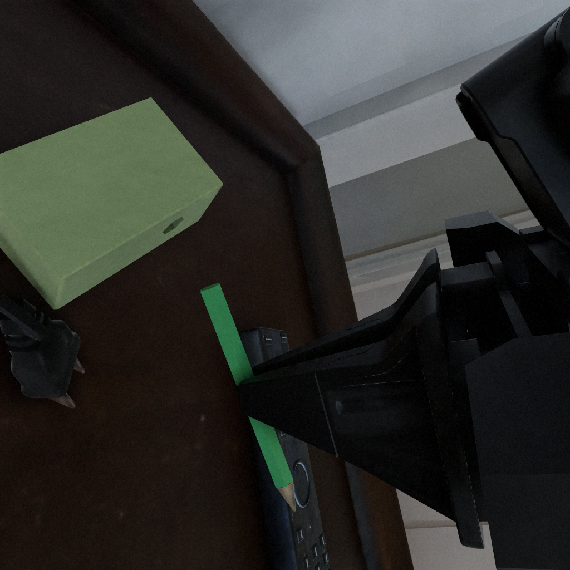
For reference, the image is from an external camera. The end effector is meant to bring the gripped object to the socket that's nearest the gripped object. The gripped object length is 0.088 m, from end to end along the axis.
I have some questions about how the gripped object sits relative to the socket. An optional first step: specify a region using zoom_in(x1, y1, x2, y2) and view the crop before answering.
zoom_in(80, 190, 300, 410)
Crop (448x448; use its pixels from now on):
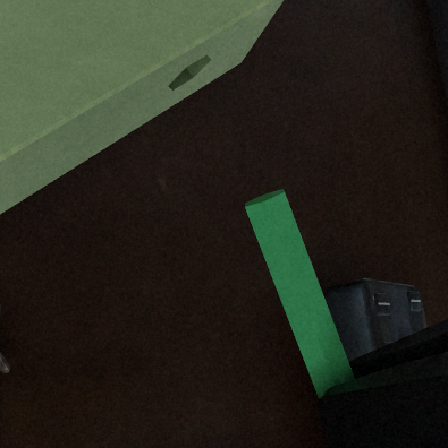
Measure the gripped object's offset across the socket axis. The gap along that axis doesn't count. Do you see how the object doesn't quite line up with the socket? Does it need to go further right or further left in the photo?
It needs to go further right.
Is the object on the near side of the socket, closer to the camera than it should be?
No
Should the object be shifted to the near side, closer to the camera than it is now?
Yes
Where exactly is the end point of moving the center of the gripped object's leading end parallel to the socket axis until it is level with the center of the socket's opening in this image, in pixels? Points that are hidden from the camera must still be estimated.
[181, 99]
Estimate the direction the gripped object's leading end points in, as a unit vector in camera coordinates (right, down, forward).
[-0.32, -0.93, -0.18]
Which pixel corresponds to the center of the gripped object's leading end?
[264, 197]
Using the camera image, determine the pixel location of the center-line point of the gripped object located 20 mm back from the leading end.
[306, 308]
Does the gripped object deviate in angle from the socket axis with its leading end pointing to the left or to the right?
right
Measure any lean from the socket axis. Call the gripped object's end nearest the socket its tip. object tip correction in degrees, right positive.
-19.2
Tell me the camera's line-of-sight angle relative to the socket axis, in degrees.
77.9
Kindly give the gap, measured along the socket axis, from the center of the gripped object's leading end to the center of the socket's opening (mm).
20.8
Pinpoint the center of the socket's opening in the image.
[189, 72]
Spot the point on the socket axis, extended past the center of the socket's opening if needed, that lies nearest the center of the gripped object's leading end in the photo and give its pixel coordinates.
[279, 178]
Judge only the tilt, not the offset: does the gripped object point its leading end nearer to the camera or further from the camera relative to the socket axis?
nearer
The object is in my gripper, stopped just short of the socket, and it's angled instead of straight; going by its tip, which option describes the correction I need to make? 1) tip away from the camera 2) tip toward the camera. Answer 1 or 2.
1
